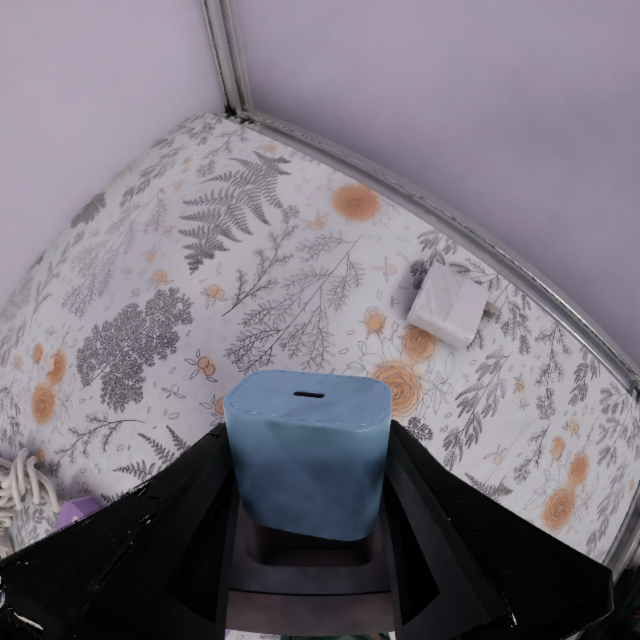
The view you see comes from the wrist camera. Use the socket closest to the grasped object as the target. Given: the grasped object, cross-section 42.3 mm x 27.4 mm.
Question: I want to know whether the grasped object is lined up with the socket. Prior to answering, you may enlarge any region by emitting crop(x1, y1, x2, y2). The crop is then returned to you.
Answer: crop(110, 280, 430, 600)
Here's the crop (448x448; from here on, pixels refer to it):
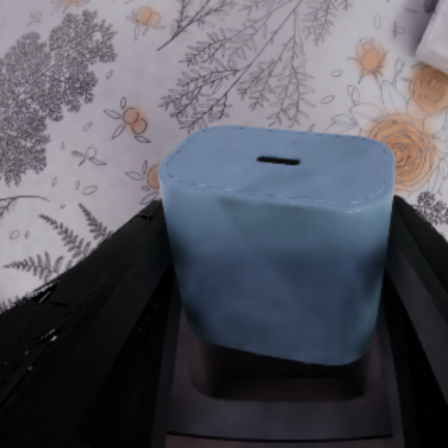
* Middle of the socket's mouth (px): (284, 353)
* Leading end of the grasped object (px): (284, 352)
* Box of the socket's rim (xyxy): [187, 312, 380, 401]
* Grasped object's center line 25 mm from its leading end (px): (281, 286)
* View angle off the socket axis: 42°
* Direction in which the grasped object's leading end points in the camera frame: [0.01, 0.97, 0.26]
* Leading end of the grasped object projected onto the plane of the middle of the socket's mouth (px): (284, 353)
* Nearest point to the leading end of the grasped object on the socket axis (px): (283, 352)

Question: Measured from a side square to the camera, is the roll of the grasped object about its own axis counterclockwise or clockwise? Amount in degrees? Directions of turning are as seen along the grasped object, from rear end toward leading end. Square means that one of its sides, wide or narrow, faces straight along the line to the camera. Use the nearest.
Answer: 15° clockwise

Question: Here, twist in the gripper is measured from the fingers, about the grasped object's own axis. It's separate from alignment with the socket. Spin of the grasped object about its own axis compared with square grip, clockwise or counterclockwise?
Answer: Clockwise

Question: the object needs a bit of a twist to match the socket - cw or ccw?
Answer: ccw

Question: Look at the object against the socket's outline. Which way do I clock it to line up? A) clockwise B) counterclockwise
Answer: B

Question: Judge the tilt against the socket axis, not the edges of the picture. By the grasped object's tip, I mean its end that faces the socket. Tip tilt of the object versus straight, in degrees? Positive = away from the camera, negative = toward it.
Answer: +6°

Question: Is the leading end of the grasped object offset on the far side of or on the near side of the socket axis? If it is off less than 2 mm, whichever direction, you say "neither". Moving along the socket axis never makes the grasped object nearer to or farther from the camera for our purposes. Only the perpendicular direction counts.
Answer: neither
